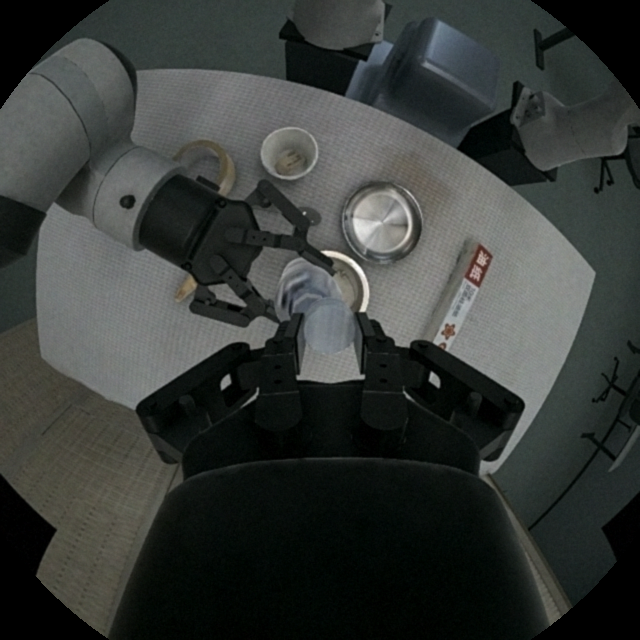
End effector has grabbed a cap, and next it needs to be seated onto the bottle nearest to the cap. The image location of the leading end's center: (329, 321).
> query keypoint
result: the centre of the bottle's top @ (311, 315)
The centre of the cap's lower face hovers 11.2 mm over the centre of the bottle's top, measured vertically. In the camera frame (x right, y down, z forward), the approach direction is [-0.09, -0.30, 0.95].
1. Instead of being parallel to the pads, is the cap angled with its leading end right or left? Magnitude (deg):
Left, 0.4°

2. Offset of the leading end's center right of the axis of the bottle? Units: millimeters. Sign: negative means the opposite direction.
9.8

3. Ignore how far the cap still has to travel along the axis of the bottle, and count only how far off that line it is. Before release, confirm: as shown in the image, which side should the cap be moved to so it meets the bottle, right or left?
Left

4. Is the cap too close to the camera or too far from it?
Too far
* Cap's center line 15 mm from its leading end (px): (329, 330)
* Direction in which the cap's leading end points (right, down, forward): [0.02, -0.36, 0.93]
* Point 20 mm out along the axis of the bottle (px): (313, 325)
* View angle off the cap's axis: 21.3°
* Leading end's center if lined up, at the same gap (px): (312, 320)
